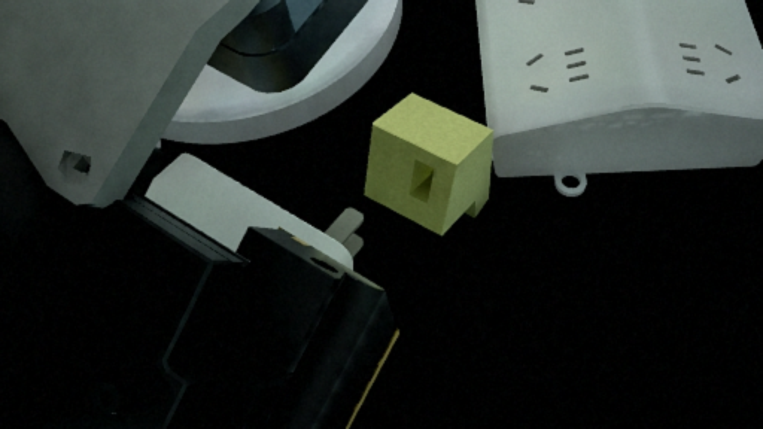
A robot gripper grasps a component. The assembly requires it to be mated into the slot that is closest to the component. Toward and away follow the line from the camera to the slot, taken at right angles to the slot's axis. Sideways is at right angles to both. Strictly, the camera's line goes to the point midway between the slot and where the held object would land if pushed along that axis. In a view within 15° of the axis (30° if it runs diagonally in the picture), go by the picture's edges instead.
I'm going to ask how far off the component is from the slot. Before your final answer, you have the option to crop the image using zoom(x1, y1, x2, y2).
zoom(290, 120, 440, 270)
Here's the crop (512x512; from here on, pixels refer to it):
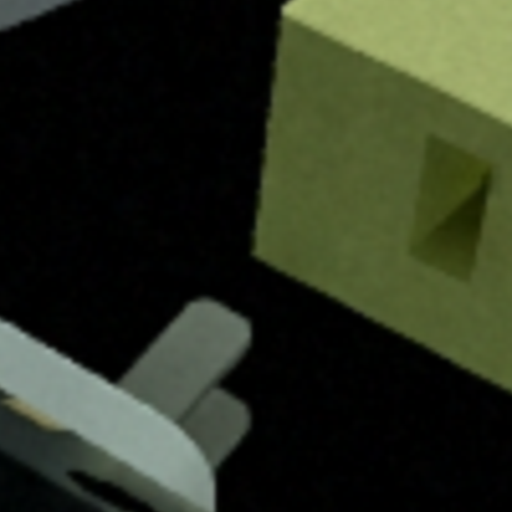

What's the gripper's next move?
Swing the component's rear end 5.7° toward the top of the picture and 10.4° toward the viewer, pivoting on its leading end. Turn it 2.6° anticlockwise, as seen from its rear end. Shift the component 3.7 mm toward the bottom of the picture and 2.4 mm toward the viewer. Then slide it straight in.

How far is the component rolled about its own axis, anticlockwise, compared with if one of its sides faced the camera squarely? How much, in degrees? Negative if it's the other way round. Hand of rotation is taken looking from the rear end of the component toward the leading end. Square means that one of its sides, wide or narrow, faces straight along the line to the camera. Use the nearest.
22.7
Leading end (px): (228, 358)
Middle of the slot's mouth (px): (449, 210)
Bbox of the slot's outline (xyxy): [407, 131, 494, 286]
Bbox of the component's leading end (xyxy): [199, 293, 258, 420]
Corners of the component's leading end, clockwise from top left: (199, 293), (258, 327), (256, 420), (200, 387)
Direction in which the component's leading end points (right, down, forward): [0.56, -0.65, 0.51]
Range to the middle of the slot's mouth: 24.4 cm
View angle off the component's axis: 61.5°

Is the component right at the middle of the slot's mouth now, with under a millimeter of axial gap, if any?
No
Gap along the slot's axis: 30.4 mm
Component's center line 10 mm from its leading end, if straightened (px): (161, 418)
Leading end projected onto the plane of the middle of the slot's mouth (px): (410, 193)
